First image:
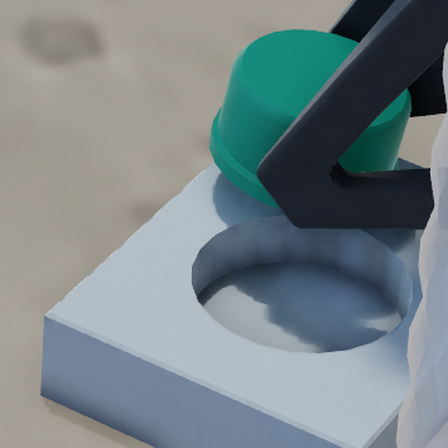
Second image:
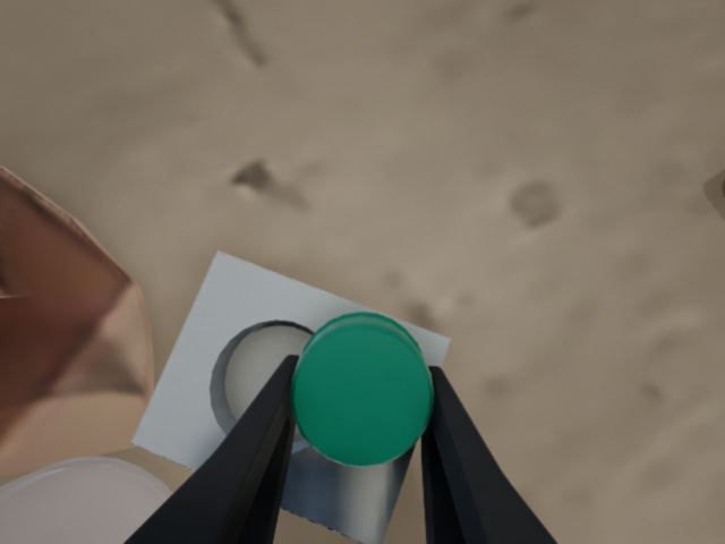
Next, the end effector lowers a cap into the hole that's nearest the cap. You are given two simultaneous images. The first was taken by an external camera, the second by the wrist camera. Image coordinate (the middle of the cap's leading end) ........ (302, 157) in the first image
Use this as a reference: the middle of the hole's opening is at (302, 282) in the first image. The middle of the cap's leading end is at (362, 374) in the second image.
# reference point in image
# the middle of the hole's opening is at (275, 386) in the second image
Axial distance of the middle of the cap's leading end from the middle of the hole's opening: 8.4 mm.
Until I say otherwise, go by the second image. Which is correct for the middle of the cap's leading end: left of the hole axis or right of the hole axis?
Right
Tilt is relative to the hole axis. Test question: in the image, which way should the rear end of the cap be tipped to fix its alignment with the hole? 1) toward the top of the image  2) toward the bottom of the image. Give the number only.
1
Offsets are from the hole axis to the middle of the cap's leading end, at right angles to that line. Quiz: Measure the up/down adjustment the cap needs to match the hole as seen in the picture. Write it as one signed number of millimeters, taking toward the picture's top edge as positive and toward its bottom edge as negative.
-5 mm
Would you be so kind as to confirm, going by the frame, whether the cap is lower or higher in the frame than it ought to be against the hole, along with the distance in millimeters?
Higher, 5 mm
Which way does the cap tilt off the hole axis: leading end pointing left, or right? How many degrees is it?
1° left
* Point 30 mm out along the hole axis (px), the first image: (317, 151)
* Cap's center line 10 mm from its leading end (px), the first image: (314, 116)
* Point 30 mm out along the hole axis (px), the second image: (238, 411)
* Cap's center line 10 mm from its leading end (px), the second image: (362, 385)
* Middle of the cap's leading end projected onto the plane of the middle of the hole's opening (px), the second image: (362, 370)
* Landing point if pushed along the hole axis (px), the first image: (298, 192)
